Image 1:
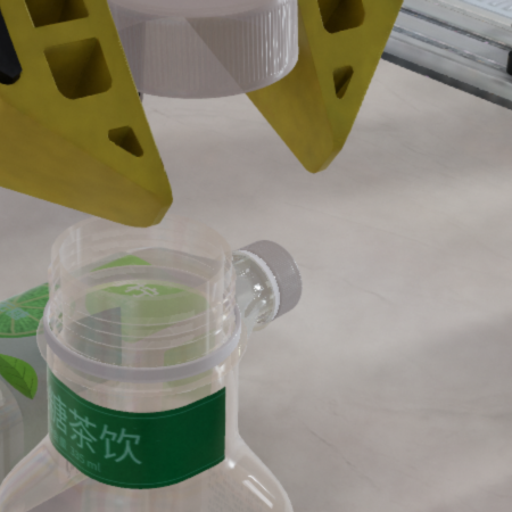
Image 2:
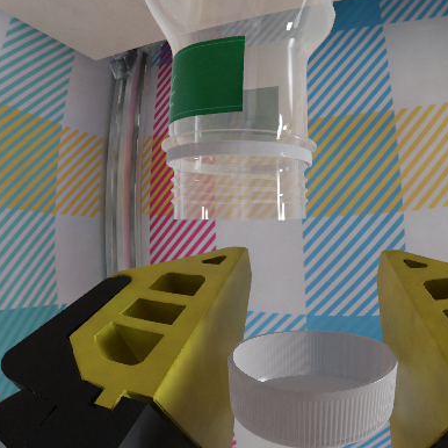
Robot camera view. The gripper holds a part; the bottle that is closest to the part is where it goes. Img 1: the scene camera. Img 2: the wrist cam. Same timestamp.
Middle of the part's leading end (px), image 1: (195, 53)
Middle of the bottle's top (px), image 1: (142, 253)
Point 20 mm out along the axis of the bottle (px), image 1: (141, 161)
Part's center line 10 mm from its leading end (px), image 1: (192, 3)
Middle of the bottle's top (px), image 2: (240, 219)
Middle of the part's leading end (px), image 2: (312, 355)
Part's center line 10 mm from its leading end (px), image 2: (312, 389)
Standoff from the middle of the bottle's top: 34.4 mm
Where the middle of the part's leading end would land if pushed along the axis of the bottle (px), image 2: (305, 219)
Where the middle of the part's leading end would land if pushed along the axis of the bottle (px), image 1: (192, 210)
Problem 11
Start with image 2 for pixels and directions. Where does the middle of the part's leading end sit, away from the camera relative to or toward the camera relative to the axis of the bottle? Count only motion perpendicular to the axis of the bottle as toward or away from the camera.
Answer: Toward
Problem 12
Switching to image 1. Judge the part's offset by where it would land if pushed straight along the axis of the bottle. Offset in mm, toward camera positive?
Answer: -18.2 mm
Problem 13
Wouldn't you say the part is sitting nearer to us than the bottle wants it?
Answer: No
